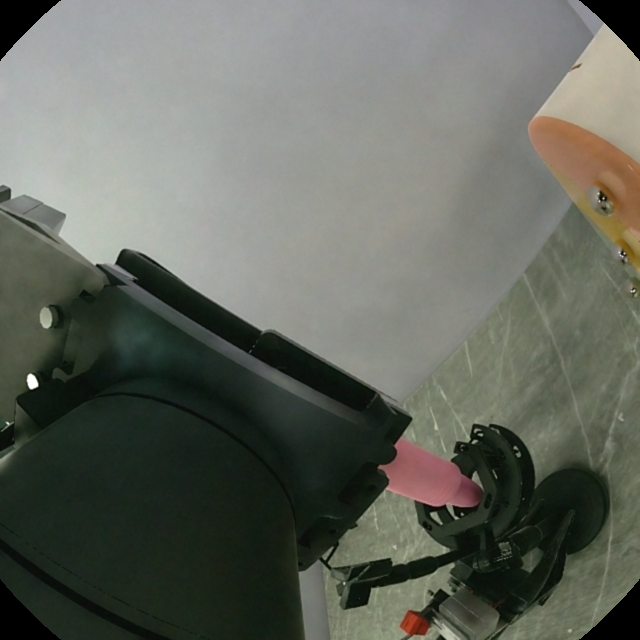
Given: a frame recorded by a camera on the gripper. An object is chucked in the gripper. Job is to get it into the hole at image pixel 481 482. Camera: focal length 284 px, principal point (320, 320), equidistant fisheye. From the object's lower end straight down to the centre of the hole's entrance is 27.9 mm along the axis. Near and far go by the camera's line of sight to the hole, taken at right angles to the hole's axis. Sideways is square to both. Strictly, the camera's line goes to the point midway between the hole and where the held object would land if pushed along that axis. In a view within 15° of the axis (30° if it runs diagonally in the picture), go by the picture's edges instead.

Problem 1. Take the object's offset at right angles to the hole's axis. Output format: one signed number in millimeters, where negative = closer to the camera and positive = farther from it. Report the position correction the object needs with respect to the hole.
12

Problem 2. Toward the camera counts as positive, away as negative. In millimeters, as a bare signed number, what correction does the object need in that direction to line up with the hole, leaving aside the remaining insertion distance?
-12

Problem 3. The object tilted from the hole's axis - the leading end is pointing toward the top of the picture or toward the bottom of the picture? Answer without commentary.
Down

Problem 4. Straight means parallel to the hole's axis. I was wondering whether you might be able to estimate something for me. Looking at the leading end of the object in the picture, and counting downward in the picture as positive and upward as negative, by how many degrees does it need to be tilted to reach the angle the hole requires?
-21.8°

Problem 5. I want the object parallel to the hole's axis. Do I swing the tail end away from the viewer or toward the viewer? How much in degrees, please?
Toward, 2.2°

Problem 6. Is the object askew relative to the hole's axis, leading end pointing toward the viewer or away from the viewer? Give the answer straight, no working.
Toward

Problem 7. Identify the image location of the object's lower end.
(475, 496)

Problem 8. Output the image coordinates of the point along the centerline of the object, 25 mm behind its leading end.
(453, 488)

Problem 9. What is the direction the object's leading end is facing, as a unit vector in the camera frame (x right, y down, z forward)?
[0.85, 0.52, 0.06]

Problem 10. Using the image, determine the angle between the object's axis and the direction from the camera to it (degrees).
42.0°

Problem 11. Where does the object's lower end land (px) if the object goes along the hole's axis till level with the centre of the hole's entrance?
(494, 491)
